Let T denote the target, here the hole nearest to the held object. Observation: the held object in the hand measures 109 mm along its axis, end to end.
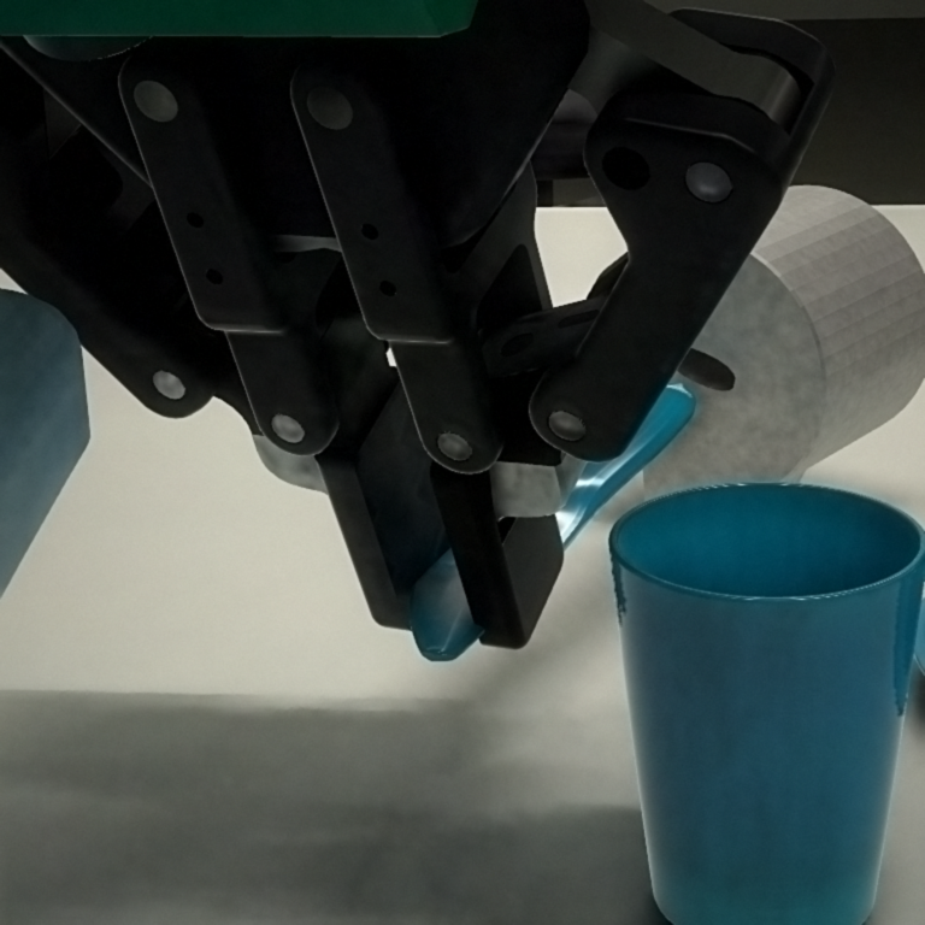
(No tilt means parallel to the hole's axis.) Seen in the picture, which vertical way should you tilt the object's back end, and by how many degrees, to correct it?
Up, 9°

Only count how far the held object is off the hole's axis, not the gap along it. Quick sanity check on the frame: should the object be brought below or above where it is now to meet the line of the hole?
Above

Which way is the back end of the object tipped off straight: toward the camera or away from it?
The back end is tipped toward the camera.

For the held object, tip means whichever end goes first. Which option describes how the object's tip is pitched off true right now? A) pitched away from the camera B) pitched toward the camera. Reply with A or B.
A

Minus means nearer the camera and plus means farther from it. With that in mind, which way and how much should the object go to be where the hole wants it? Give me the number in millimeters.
-5 mm
